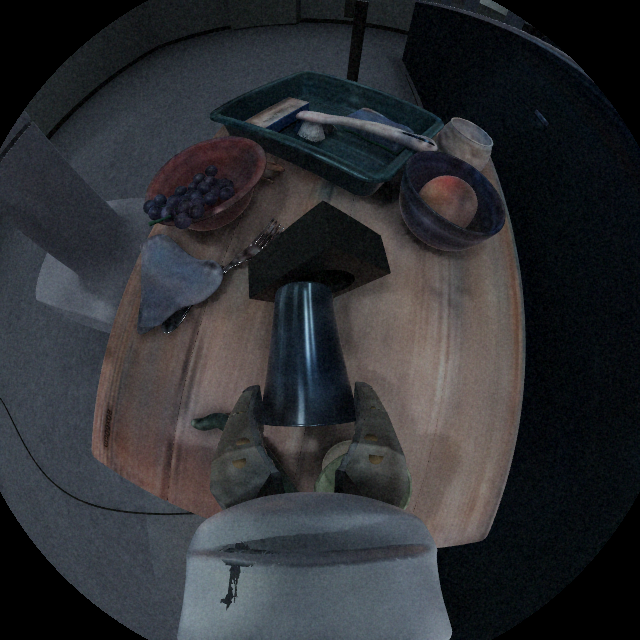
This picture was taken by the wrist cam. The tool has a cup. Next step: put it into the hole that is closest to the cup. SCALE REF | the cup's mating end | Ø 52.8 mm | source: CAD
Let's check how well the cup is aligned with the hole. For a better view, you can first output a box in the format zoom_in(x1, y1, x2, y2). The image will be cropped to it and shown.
zoom_in(130, 220, 390, 480)
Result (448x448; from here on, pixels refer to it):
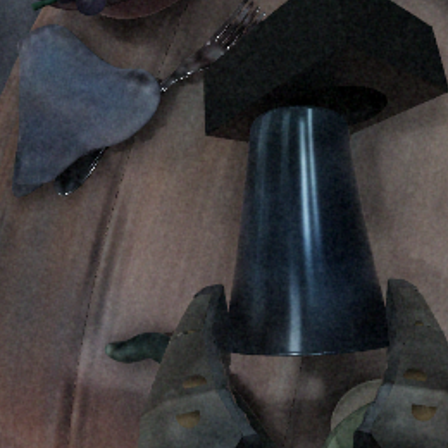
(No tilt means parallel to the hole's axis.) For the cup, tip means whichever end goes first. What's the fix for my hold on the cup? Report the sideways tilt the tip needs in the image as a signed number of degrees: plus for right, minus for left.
-5°
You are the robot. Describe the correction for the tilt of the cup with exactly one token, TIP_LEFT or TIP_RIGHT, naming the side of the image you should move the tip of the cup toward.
TIP_LEFT
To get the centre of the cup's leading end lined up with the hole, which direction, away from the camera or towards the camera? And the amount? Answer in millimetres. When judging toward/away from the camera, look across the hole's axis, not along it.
Can't tell exactly from this view: somewhere between 3 mm towards and 7 mm away. A closer look or another angle would help.
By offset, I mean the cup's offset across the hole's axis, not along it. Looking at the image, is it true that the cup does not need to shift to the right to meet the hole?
No
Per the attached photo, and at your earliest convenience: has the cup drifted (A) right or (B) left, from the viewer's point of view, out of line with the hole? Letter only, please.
B
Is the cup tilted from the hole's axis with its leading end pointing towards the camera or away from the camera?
Away
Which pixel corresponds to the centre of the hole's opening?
[335, 109]
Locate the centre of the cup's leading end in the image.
[299, 125]
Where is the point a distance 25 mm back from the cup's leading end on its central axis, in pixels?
[300, 172]
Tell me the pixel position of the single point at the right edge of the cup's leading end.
[346, 122]
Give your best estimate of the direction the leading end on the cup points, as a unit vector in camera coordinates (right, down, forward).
[-0.05, -0.95, 0.32]
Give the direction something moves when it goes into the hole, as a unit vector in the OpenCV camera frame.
[-0.13, -0.96, 0.25]
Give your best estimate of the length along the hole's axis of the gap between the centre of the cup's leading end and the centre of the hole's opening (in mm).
7
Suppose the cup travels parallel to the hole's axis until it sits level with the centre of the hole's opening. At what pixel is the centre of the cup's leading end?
[297, 112]
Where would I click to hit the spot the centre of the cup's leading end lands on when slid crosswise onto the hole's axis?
[337, 122]
